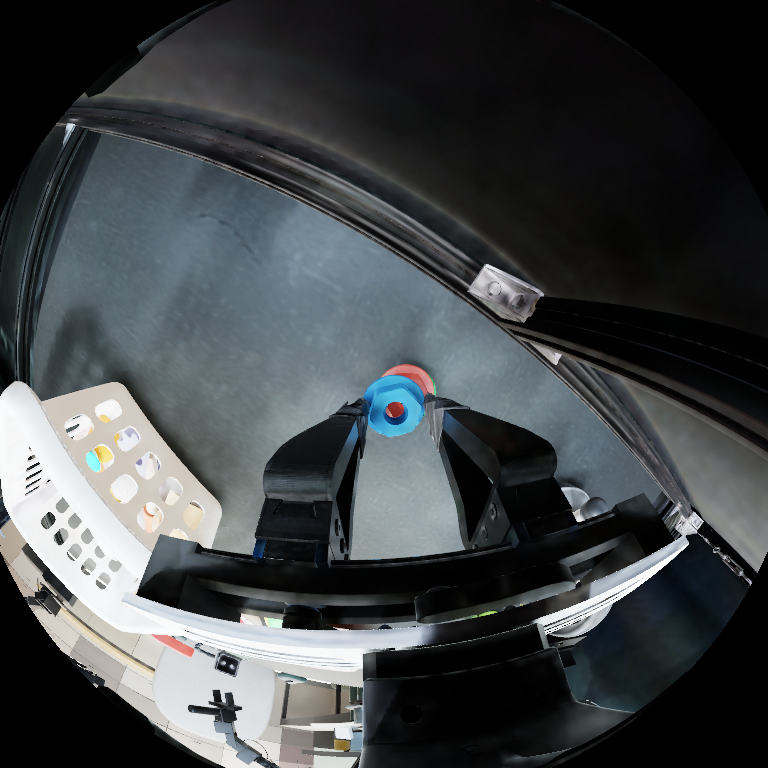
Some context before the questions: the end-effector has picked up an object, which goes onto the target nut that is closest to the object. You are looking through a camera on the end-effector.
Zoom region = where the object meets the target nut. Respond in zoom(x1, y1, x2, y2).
zoom(330, 350, 460, 480)
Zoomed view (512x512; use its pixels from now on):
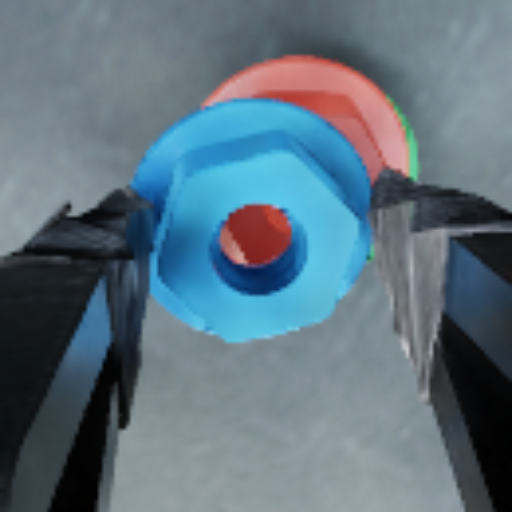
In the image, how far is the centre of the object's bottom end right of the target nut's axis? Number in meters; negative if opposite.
-0.0082
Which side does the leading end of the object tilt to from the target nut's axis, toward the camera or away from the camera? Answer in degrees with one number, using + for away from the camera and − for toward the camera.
4
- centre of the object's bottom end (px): (250, 218)
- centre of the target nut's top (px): (306, 196)
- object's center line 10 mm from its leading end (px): (257, 242)
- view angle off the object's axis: 19 degrees
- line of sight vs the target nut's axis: 22 degrees
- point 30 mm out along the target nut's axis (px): (339, 289)
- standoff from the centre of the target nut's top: 0.0033 m
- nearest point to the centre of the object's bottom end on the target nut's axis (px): (309, 205)
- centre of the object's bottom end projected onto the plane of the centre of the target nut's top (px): (248, 210)
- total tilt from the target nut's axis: 4 degrees
